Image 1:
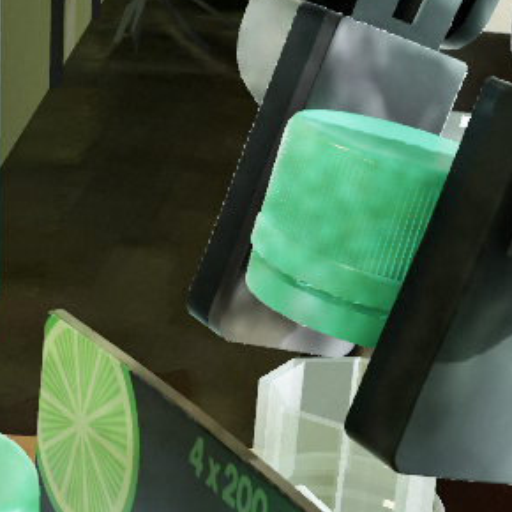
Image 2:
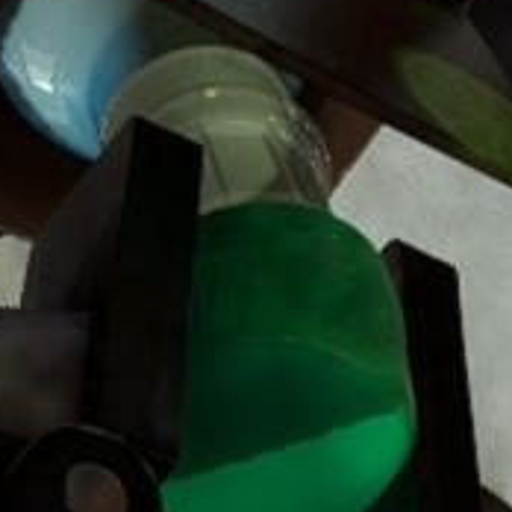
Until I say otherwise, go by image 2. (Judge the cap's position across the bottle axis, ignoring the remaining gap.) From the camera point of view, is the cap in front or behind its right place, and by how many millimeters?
In front, 4.1 mm

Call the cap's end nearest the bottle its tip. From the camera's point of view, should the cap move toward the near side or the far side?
Toward the far side.

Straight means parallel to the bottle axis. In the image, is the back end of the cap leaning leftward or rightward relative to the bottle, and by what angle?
Leftward, 10°

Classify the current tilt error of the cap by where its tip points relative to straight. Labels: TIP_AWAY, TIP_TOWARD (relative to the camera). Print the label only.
TIP_TOWARD

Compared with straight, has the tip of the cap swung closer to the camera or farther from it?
closer
